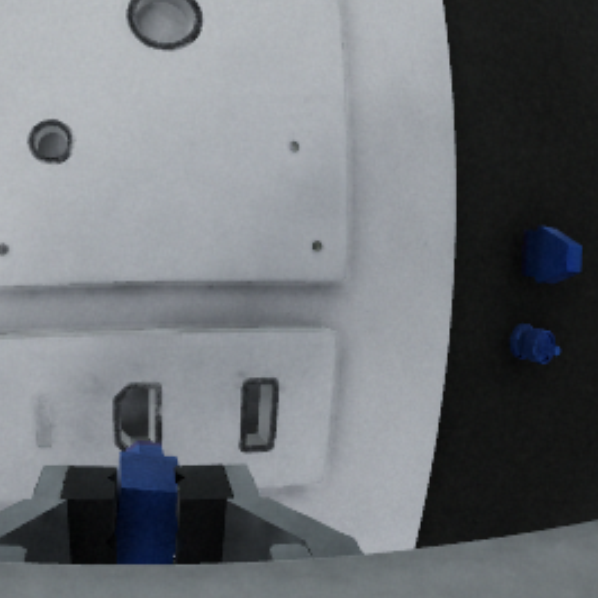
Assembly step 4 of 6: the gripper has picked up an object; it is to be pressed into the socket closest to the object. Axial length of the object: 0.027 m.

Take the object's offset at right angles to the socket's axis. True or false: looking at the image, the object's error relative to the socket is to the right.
False

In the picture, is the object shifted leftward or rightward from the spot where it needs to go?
It's shifted leftward.

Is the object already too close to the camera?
No

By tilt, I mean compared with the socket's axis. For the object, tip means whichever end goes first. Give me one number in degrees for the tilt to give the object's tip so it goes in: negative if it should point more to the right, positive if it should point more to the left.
+2°

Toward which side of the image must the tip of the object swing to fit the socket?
Left

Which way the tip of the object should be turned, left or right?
It should be turned to the left.
